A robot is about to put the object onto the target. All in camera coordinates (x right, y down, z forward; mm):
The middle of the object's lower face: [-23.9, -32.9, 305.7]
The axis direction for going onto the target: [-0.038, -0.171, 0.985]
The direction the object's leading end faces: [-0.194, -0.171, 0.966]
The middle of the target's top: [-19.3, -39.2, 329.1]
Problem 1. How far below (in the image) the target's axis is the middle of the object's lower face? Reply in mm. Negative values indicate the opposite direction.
2.2
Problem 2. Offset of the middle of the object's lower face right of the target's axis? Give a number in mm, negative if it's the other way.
-5.5
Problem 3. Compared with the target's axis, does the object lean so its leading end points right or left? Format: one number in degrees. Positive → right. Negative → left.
-9.0
